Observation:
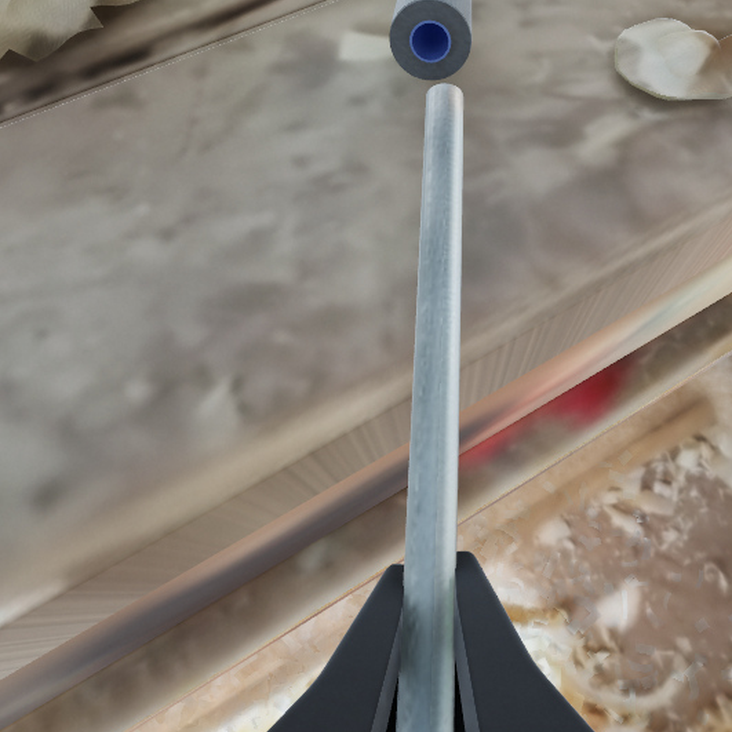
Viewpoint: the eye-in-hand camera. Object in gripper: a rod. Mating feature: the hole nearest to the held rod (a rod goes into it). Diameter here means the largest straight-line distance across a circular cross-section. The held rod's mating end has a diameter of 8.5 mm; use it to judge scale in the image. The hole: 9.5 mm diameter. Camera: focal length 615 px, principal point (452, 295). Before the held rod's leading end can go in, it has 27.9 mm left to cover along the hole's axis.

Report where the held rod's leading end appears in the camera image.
(444, 94)
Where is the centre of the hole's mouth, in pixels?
(430, 42)
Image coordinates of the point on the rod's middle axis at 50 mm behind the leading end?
(438, 294)
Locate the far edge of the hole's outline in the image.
(428, 60)
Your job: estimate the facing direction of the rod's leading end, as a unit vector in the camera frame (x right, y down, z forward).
[0.02, -0.90, 0.44]
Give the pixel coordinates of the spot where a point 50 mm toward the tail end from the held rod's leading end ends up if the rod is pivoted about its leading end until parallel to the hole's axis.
(435, 237)
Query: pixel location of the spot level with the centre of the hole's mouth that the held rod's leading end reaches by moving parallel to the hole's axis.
(448, 42)
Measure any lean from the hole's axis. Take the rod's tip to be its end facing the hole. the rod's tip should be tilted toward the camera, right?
no
